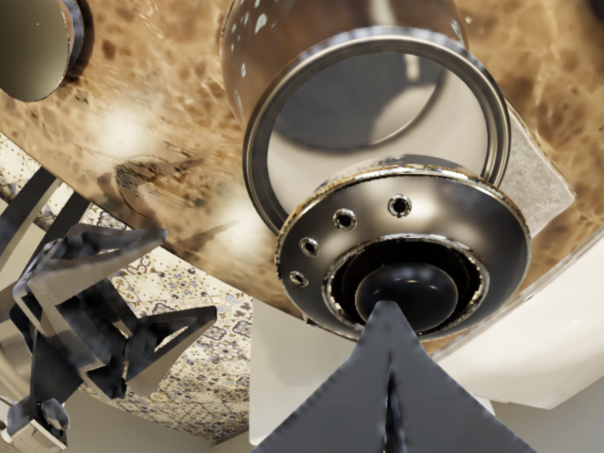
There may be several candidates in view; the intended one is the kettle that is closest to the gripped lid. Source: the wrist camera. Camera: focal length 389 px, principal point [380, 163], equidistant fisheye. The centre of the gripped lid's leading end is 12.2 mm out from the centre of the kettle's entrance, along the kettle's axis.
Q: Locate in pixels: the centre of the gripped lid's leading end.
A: [402, 242]
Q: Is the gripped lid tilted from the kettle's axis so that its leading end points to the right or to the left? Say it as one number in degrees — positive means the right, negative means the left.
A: +10
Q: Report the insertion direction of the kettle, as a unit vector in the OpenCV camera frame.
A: [-0.18, -0.51, 0.84]
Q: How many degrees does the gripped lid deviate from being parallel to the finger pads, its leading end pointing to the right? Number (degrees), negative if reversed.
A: -1
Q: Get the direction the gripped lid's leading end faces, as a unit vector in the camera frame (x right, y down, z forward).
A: [-0.01, -0.54, 0.84]
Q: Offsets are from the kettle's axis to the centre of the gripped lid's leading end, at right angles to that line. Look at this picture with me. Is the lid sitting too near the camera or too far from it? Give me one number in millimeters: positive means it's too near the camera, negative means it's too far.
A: -21 mm
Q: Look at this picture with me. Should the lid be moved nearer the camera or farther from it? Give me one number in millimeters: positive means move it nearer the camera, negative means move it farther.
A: +21 mm
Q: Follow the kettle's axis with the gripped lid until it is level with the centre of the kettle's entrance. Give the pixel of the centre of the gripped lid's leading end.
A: [394, 220]
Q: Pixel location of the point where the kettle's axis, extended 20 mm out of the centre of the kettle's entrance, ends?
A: [398, 208]
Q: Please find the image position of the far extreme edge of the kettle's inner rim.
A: [413, 255]
